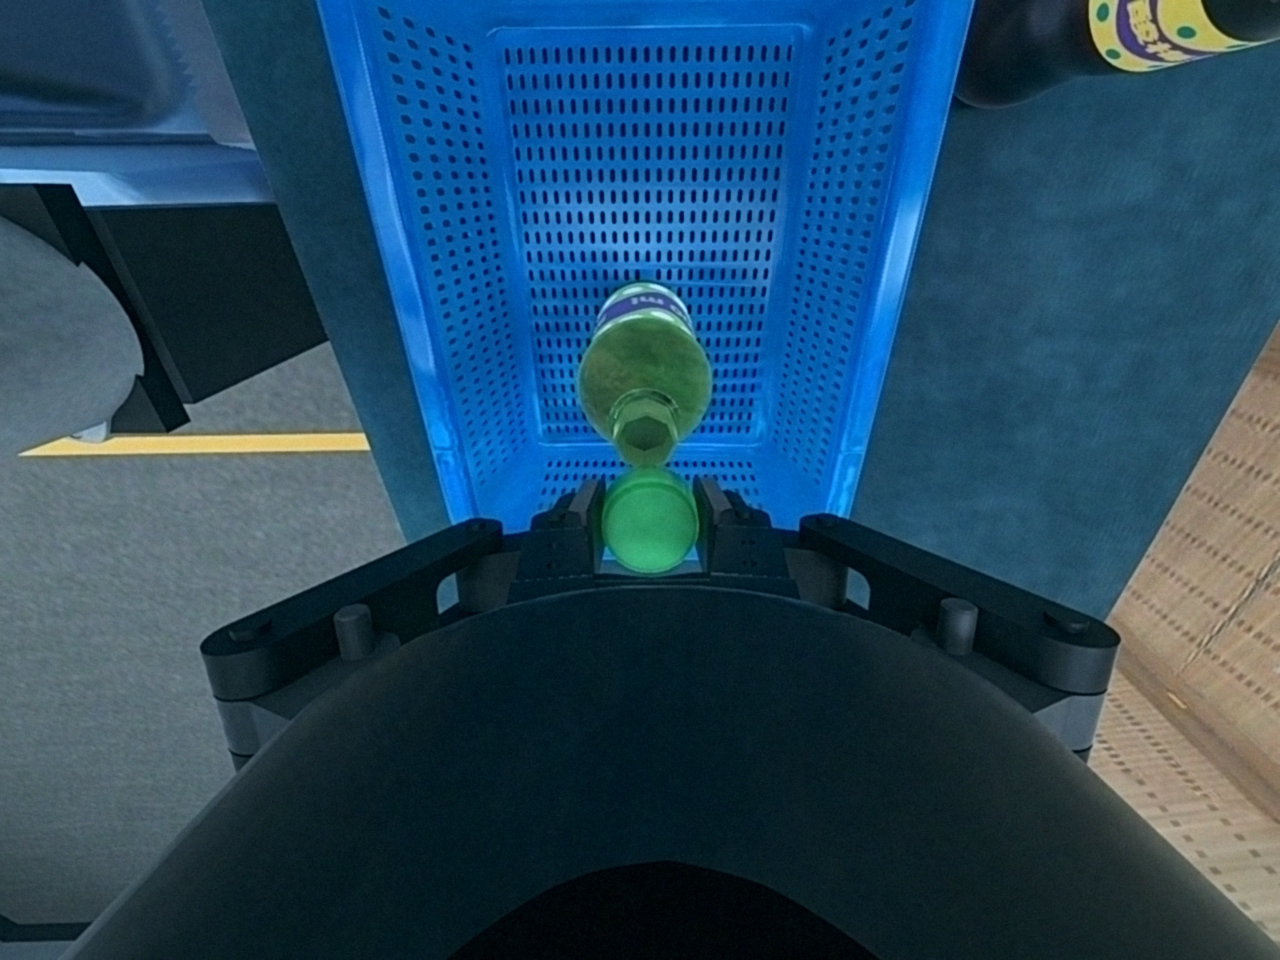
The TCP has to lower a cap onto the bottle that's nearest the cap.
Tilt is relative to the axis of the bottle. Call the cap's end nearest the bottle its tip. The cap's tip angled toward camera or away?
away

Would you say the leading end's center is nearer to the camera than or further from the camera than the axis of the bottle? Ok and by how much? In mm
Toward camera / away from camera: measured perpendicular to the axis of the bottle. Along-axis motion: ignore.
7.3 mm further

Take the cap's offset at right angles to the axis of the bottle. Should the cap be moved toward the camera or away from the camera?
toward the camera
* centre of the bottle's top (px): [645, 442]
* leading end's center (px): [649, 509]
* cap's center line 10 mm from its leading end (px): [649, 519]
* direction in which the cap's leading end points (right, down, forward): [0.00, -0.27, 0.96]
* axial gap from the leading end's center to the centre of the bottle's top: 35.7 mm
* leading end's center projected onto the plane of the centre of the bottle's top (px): [648, 458]
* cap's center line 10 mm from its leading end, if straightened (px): [649, 527]
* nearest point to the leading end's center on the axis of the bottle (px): [646, 490]
